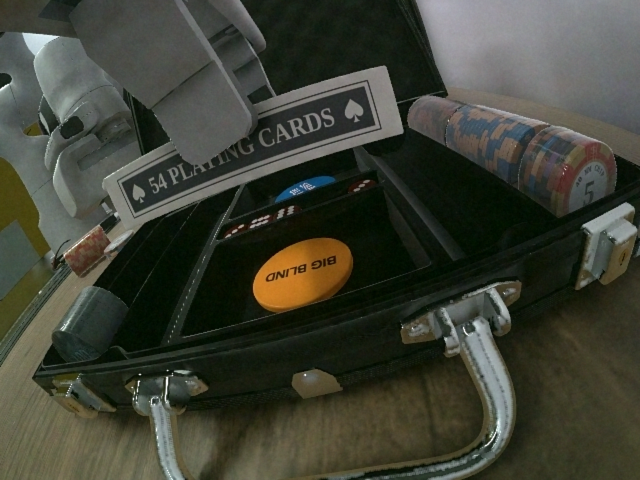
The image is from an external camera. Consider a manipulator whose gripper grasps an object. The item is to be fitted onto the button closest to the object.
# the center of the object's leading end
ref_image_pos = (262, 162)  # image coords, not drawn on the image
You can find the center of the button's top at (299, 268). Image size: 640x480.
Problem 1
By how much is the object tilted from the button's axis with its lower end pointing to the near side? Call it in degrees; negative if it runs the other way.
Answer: 5
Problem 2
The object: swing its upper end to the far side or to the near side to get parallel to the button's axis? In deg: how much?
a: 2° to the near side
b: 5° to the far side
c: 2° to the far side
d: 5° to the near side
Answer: d
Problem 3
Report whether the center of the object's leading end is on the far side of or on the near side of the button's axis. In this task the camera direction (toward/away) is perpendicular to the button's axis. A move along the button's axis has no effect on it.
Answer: Near side
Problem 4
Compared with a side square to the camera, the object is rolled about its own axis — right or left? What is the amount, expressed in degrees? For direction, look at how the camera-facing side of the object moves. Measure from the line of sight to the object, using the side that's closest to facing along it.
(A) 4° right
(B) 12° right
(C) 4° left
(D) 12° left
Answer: D
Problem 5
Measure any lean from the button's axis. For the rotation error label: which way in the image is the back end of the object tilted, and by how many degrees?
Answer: Right, 3°
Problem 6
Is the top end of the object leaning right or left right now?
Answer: Right
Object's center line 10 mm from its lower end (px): (253, 137)
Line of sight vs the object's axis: 84°
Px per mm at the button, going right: 2.2
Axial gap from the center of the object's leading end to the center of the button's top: 0.0521 m
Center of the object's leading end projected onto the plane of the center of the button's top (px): (311, 269)
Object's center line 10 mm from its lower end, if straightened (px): (252, 138)
